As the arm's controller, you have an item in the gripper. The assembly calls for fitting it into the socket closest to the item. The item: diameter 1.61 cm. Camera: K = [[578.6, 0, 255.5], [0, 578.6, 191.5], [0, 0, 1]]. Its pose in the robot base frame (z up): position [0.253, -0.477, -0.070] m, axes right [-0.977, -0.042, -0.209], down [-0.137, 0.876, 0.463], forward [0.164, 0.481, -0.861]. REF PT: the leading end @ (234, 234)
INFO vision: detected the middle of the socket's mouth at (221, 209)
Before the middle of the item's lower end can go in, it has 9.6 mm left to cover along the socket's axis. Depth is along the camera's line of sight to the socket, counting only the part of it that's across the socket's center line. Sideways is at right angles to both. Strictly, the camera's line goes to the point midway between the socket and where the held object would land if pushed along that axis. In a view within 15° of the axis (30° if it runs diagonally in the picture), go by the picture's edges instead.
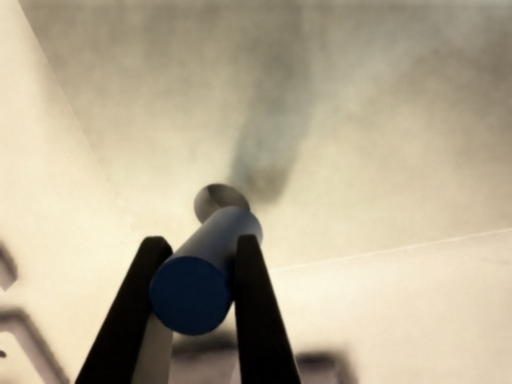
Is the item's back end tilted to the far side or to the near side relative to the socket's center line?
near side
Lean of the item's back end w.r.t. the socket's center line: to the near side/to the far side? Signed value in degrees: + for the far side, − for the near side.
-18
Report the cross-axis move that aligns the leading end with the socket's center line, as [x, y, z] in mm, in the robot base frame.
[6.1, -1.4, 0.0]
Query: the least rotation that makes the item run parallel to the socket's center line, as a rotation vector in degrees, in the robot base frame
[-18, 3, 0]
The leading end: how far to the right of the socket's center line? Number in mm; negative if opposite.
6.2
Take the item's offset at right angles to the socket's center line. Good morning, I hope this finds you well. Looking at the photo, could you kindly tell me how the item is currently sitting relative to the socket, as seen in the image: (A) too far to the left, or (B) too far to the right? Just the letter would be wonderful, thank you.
B
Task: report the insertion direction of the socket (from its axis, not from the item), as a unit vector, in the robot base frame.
[0.00, 0.00, -1.00]
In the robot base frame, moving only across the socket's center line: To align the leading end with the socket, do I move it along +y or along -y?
-y
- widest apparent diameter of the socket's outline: 58 px
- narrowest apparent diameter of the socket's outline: 48 px
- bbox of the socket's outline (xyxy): [193, 184, 250, 234]
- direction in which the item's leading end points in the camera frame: [0.14, -0.17, 0.97]
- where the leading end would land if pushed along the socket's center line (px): (242, 216)
